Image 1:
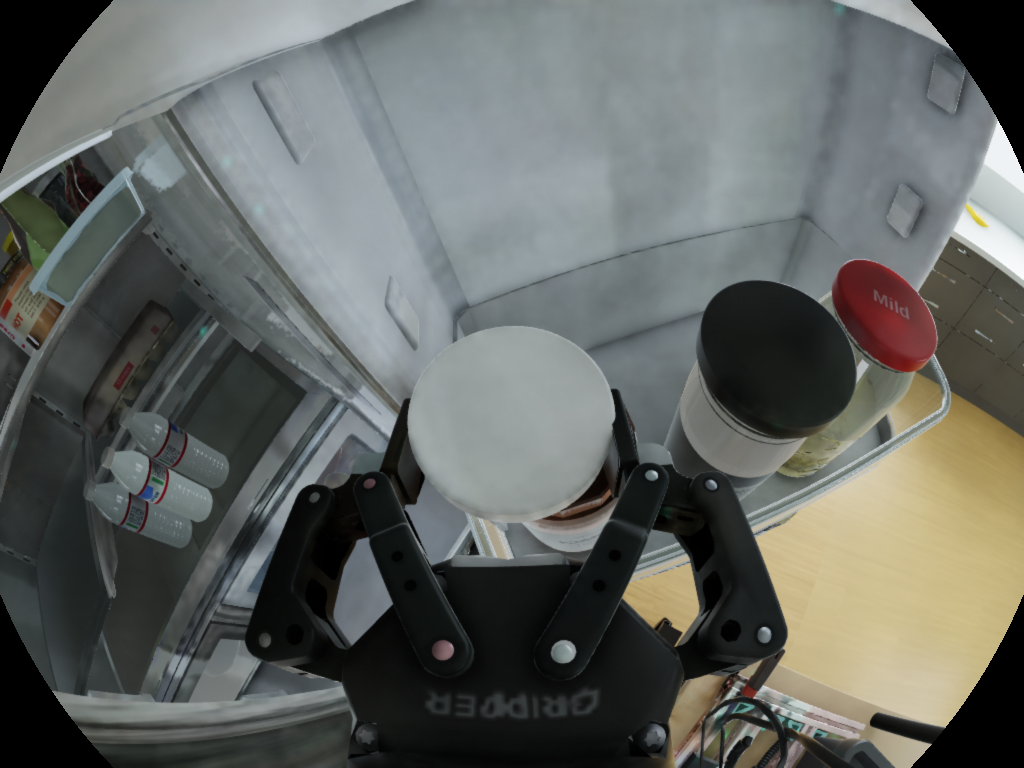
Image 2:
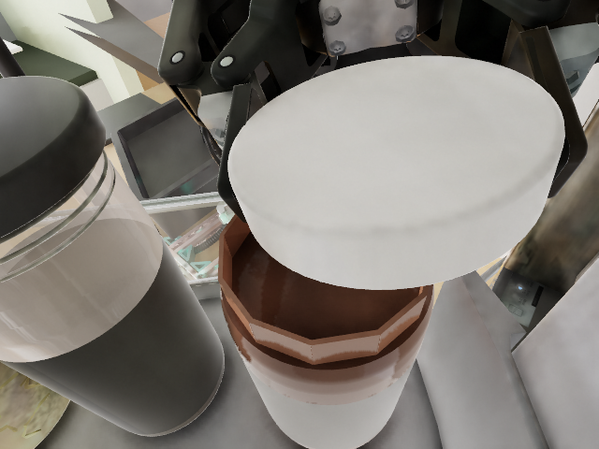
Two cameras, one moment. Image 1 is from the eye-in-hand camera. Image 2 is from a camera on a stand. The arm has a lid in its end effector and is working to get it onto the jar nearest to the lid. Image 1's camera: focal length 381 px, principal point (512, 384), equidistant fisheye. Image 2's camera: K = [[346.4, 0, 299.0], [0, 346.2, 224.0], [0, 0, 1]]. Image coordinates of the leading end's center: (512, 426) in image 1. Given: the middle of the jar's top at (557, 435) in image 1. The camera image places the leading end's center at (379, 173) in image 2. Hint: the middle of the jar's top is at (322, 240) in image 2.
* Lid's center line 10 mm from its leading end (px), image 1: (510, 415)
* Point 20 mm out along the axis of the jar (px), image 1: (552, 414)
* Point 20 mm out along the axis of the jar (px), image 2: (320, 192)
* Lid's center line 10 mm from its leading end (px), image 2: (376, 141)
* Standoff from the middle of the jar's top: 22.8 mm
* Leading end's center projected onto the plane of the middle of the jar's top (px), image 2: (372, 230)
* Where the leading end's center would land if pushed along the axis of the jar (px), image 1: (523, 448)
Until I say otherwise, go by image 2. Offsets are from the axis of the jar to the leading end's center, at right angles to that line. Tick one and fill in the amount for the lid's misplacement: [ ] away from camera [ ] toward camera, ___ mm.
Away from camera, 4.9 mm
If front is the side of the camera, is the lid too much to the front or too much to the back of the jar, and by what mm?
Too much to the back, 4.9 mm.
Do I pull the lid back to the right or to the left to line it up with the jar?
left
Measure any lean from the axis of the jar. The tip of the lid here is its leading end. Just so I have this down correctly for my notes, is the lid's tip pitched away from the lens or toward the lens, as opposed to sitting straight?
Toward
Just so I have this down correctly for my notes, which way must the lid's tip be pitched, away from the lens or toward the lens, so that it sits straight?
Away
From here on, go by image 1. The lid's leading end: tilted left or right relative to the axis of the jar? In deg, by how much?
8° left
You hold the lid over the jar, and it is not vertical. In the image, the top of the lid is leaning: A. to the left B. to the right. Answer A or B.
B
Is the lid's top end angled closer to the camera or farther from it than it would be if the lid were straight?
It's angled closer to the camera.
